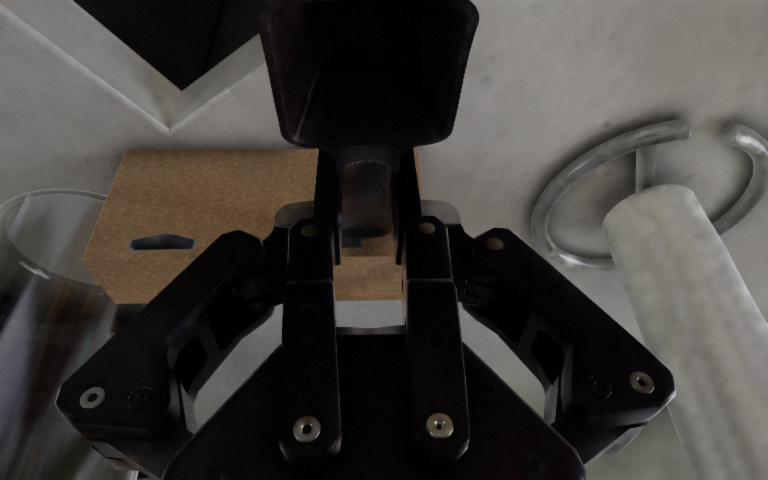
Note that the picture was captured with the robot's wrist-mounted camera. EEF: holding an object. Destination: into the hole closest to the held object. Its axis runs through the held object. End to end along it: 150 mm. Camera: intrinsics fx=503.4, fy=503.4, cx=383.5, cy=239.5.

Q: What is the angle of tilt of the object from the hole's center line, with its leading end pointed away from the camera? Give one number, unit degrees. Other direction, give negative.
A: 19

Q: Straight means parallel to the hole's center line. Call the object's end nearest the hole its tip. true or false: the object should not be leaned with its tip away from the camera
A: true

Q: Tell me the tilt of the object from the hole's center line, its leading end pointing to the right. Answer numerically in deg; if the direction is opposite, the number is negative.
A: 1

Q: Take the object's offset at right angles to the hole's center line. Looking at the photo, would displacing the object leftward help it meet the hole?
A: Yes

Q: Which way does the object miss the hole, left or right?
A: right
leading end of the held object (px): [363, 236]
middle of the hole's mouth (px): [330, 240]
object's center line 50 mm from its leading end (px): [362, 193]
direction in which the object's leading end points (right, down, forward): [-0.03, 0.31, 0.95]
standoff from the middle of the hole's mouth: 2.2 mm
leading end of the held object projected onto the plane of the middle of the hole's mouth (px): [363, 239]
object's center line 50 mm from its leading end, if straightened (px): [362, 157]
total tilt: 19°
